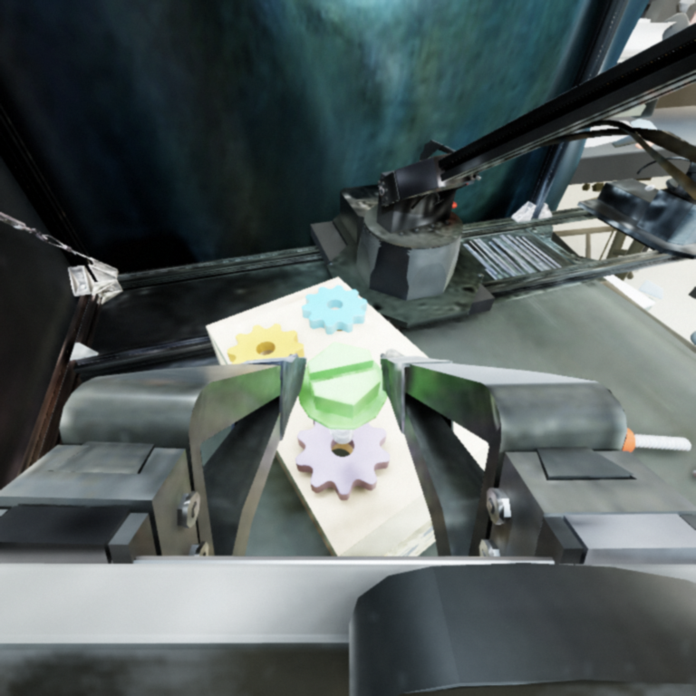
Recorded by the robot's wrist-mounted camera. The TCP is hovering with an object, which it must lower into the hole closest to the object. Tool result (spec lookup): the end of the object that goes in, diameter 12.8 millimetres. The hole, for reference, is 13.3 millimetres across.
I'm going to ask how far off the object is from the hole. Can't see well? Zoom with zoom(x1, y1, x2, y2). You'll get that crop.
zoom(270, 350, 420, 500)
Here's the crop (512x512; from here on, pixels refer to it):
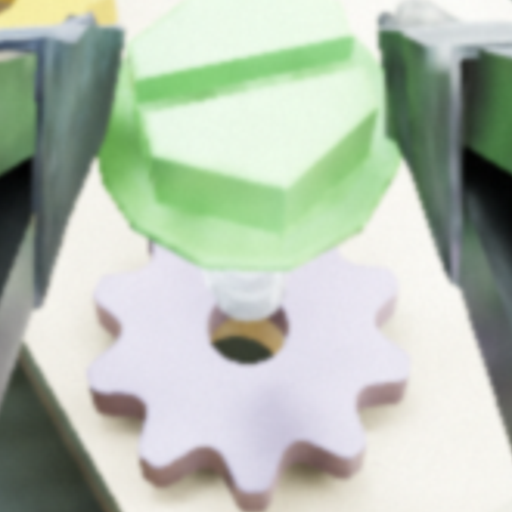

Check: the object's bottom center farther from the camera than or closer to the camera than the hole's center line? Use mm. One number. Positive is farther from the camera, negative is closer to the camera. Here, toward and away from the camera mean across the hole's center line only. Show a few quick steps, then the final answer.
Bottom at (248, 285), hole at (247, 326)
Gap along the axis ≈ 25.0 mm
Pushed straight in, it lands at (248, 365)
Its miss has a component of 39.5 px closer to the camera
Scale that way ≈ 5.66 px/mm
Offset = 39.5 / 5.66 = 7.0 mm
Answer: -7.0

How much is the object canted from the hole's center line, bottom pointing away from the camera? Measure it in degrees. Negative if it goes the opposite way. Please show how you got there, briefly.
If it were straight, the object would be seen about 30° from end-on
It's seen about 21° from end-on
Its back end leans 30 - 21 = 9° closer to the camera, so its bottom points farther from the camera
Answer: 9

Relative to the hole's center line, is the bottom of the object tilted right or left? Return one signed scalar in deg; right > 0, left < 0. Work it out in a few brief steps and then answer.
Bottom at (248, 285)
50 mm back along its center line: (254, 119)
If it were straight, that would be at (249, 61)
The difference has a component of 5.5 px right
At about 8.84 px/mm, that's 5.5 / 8.84 = 0.6 mm
Its back end leans asin(0.6 / 50) = 1° that way, so its bottom points left
Answer: -1

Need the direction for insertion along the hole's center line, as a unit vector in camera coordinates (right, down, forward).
[-0.01, 0.70, 0.72]

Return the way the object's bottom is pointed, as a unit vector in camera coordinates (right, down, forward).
[-0.03, 0.57, 0.82]
